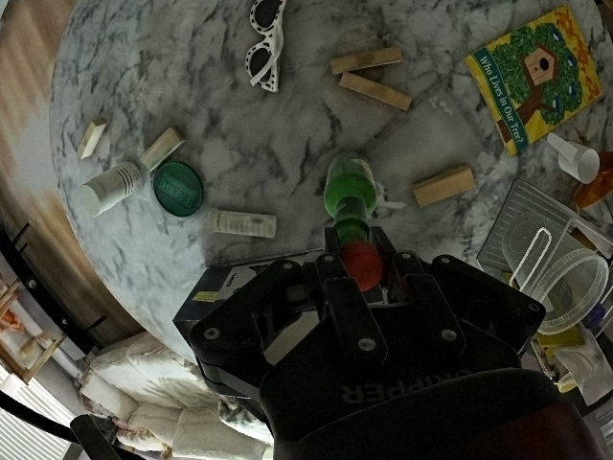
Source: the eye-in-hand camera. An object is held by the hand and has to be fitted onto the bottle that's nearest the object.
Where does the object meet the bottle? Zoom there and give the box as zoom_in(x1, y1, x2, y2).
zoom_in(320, 200, 420, 300)
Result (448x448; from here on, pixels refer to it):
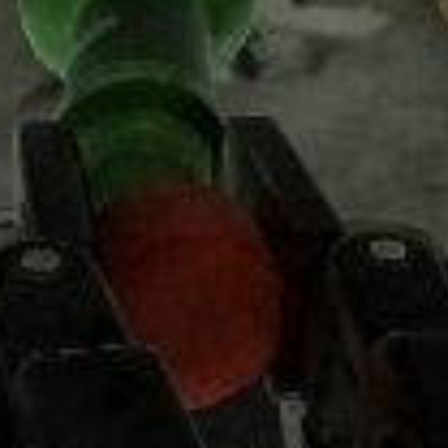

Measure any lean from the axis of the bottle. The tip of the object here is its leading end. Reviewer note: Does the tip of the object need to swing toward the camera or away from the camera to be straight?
The tip needs to swing 6.0° toward the camera.

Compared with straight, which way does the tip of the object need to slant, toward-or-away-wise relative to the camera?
Toward the camera

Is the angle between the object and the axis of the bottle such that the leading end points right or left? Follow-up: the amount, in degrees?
Left, 9.7°

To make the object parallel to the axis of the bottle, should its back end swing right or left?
Left

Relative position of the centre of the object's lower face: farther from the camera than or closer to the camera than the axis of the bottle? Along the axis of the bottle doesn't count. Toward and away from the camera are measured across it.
Closer
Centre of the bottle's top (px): [138, 219]
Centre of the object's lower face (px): [166, 266]
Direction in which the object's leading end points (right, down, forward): [-0.02, -0.38, 0.92]
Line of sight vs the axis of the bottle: 32.6°
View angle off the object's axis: 30.5°
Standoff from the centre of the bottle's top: 20.6 mm
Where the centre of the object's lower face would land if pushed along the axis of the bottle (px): [164, 180]
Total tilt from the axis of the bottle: 11.4°
